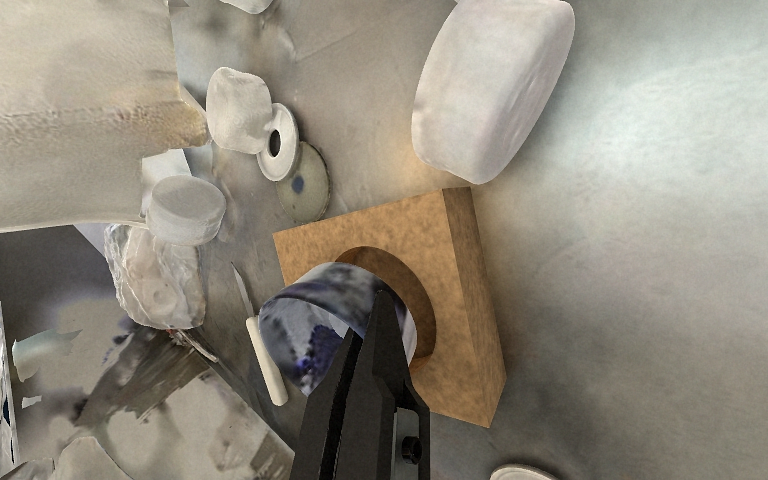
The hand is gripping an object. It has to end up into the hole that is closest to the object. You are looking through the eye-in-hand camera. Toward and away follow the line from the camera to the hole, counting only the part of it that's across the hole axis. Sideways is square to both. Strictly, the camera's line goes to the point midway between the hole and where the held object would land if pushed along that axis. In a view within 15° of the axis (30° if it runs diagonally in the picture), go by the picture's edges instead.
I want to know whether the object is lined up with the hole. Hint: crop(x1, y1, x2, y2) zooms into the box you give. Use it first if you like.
crop(250, 180, 520, 450)
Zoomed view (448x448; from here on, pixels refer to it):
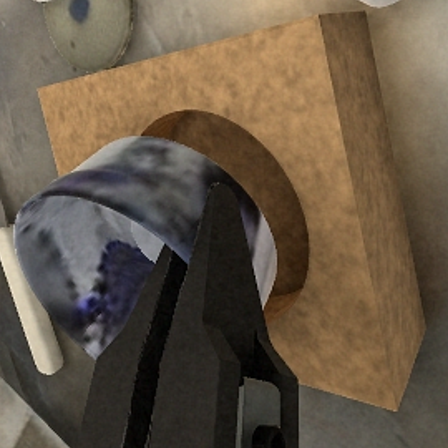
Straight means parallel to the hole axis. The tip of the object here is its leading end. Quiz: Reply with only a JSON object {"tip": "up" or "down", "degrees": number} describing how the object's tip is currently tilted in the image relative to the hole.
{"tip": "up", "degrees": 16.4}
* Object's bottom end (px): [178, 224]
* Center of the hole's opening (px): [204, 220]
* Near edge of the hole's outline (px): [283, 170]
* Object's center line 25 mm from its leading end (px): [123, 295]
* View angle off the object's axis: 53.0°
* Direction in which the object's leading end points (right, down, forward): [0.43, -0.43, 0.79]
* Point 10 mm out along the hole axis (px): [182, 234]
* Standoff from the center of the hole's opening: 9.2 mm
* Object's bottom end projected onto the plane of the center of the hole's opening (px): [198, 211]
